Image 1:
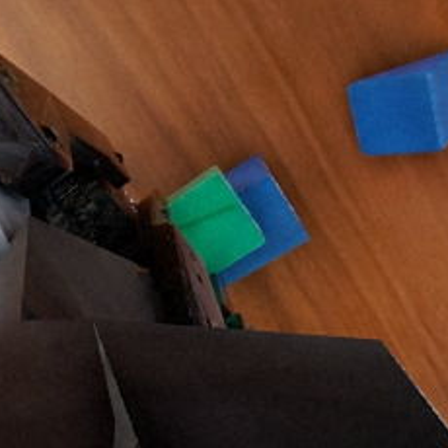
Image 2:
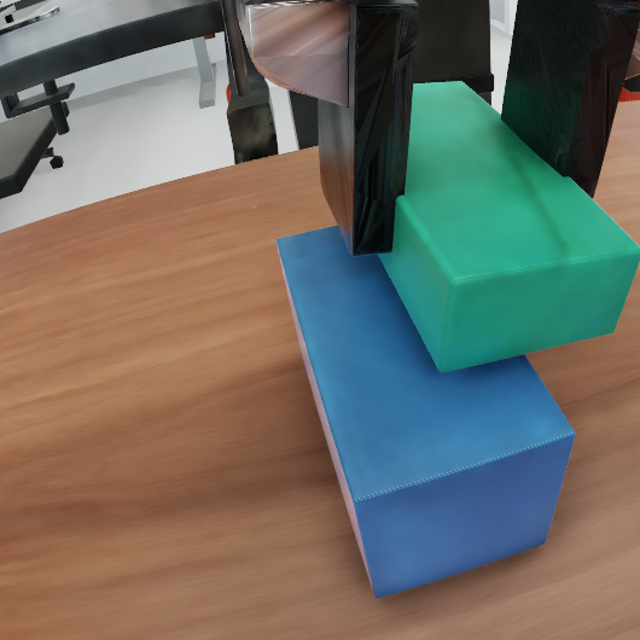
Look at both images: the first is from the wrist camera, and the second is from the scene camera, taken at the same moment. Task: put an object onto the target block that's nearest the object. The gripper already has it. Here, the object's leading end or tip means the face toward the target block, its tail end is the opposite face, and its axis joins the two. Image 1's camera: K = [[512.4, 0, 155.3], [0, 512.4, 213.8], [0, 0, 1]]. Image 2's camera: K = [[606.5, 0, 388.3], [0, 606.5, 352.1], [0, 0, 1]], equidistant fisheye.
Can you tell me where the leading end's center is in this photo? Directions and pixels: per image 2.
(449, 230)

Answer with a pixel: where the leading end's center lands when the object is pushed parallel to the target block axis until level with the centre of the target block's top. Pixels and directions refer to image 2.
(450, 251)

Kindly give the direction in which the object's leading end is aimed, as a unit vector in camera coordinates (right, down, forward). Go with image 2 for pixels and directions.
[-0.03, 0.70, 0.71]

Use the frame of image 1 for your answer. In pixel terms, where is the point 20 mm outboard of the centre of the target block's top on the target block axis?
(221, 277)

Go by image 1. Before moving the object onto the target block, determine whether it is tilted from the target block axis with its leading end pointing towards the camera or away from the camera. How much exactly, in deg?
away, 6.2 degrees

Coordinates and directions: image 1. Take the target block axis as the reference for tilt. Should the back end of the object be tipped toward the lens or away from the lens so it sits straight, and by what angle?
Away from the lens, 6.2°

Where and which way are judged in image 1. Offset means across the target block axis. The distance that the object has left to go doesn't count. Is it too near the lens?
Yes

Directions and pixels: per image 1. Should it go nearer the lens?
No

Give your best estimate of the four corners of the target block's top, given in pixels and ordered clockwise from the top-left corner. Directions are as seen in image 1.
(126, 260), (269, 173), (312, 239), (171, 318)

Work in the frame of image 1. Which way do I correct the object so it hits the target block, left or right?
right

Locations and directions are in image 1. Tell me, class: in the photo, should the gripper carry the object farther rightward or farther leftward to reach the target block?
It should carry it farther rightward.

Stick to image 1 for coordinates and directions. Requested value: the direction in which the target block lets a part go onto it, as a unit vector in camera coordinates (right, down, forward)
[0.05, -0.37, 0.93]

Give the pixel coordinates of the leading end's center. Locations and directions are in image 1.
(166, 244)

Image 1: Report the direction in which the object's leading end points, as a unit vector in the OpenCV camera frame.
[0.05, -0.27, 0.96]

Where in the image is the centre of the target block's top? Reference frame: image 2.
(397, 315)

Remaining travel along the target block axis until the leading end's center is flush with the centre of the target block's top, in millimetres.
4.2 mm

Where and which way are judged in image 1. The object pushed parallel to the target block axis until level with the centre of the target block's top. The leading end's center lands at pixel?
(166, 239)

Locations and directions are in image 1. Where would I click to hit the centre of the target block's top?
(217, 250)

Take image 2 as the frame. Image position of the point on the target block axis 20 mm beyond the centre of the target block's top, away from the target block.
(387, 199)

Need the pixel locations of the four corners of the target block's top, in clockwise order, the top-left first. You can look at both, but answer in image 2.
(273, 238), (424, 204), (581, 433), (351, 505)

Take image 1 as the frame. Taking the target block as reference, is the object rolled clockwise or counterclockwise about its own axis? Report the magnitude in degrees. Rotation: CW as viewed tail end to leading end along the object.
counterclockwise, 1.3 degrees

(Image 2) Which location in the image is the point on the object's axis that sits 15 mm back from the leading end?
(458, 151)

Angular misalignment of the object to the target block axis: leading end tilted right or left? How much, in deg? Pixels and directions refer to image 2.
left, 5.9 degrees

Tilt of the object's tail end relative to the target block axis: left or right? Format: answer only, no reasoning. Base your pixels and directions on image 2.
right
